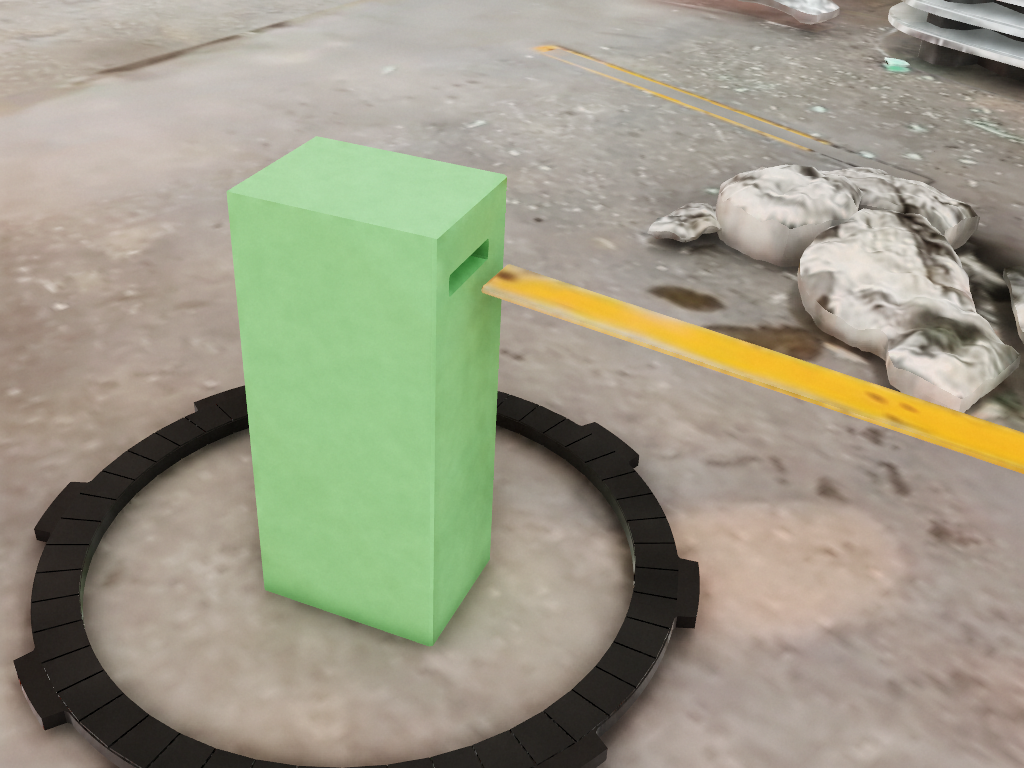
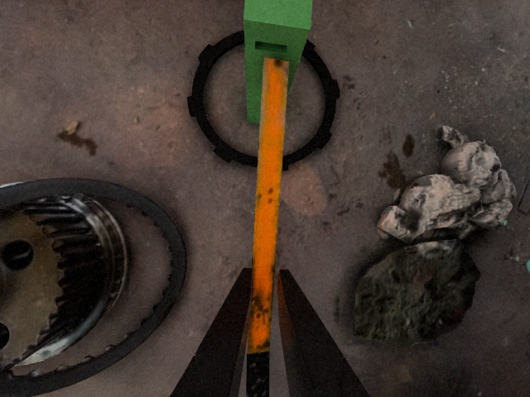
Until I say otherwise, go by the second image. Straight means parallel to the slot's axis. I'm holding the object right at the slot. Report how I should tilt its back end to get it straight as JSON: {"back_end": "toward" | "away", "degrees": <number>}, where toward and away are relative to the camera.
{"back_end": "toward", "degrees": 6}
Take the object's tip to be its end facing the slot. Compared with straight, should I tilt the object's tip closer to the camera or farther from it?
Farther from the camera.
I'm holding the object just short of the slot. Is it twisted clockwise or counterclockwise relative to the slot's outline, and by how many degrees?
Clockwise, 7 degrees.
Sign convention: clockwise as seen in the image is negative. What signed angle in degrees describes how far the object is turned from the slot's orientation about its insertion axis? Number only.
-7
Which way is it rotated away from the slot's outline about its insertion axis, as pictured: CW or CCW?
CW
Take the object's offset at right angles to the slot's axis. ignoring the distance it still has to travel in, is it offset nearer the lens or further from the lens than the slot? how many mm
further from the lens, 2.5 mm
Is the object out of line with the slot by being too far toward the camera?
No
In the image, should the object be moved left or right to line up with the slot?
Left
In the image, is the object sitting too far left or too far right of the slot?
Right
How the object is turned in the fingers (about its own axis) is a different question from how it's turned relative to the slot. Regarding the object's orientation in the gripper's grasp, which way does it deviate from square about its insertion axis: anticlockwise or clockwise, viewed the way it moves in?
Clockwise
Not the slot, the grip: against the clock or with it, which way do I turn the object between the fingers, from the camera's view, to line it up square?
against
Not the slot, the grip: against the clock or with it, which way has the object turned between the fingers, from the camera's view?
with
